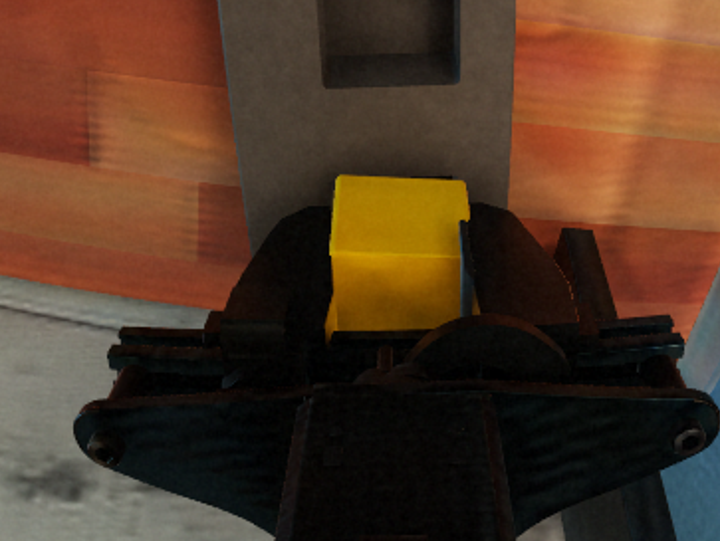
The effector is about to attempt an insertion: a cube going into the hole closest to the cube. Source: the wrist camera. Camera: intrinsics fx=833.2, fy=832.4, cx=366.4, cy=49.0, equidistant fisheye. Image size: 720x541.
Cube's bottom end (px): (397, 227)
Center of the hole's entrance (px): (395, 229)
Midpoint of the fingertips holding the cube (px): (397, 255)
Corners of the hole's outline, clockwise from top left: (329, 179), (459, 175), (457, 274), (337, 278)
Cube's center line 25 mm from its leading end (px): (398, 300)
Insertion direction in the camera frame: [0.01, -0.41, 0.91]
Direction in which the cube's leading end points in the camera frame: [0.02, -0.42, 0.91]

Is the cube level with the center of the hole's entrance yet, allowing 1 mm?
No
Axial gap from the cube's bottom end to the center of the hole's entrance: 5.0 mm
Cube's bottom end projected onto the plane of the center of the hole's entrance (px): (396, 214)
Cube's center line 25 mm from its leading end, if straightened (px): (399, 300)

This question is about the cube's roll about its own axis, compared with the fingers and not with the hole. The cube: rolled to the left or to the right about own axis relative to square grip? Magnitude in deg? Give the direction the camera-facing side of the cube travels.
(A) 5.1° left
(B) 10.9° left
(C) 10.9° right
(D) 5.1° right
D

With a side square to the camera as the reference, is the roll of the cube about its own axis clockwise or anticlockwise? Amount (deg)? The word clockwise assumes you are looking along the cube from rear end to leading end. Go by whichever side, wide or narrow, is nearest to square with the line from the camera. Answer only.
Clockwise, 4.6°

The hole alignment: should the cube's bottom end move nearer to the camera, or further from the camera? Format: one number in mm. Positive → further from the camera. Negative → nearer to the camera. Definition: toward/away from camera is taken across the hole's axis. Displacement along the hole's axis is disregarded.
+4.4

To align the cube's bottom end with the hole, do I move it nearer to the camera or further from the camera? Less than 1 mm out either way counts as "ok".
Further

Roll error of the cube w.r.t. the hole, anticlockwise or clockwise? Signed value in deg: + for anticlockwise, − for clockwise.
-5.0

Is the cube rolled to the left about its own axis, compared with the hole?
No

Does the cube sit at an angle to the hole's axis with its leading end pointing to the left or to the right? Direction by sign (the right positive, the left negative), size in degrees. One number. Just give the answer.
+0.5
